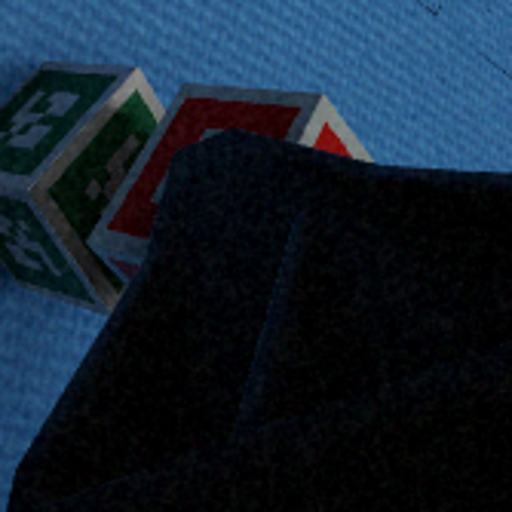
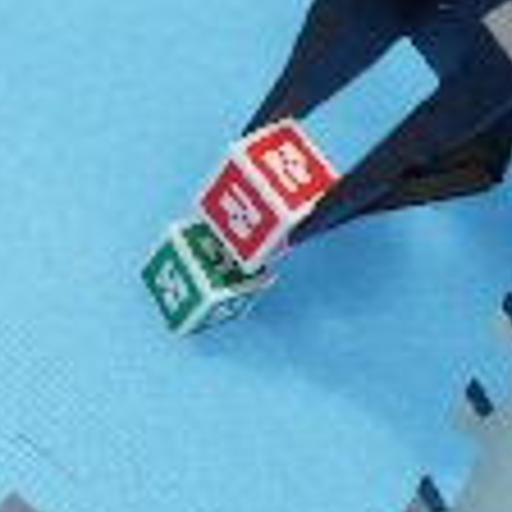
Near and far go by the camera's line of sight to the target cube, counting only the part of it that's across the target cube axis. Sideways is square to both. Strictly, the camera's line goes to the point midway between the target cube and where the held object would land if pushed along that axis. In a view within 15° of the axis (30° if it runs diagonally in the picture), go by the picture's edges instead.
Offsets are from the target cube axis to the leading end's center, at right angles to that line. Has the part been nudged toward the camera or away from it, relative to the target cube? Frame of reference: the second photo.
Away from it

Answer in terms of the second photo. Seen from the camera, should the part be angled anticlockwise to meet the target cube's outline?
No

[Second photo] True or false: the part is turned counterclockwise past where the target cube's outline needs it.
True

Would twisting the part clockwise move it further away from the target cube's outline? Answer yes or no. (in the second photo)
No
